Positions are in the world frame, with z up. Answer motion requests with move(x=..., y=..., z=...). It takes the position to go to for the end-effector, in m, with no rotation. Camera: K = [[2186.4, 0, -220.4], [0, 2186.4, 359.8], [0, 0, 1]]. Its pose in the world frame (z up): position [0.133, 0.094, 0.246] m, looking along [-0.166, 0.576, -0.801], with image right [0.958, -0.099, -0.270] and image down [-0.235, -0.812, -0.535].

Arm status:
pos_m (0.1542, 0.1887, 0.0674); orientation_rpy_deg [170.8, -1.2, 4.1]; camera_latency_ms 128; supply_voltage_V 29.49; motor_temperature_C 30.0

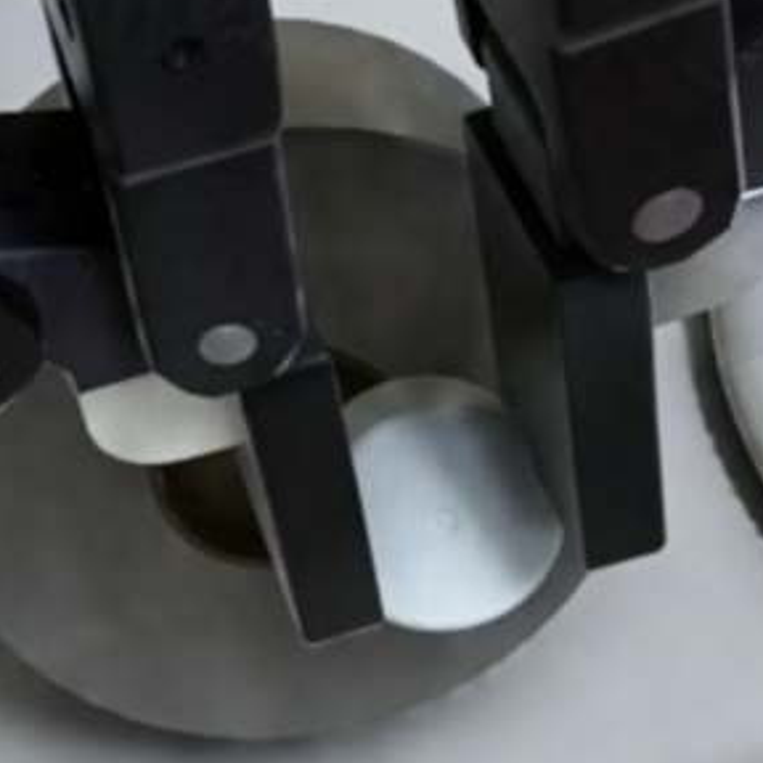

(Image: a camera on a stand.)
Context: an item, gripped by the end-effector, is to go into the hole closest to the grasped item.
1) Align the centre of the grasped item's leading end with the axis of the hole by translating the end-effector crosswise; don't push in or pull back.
move(x=0.1429, y=0.1874, z=0.0650)

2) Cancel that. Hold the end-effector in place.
move(x=0.1542, y=0.1887, z=0.0674)

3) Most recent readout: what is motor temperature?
30.0 C
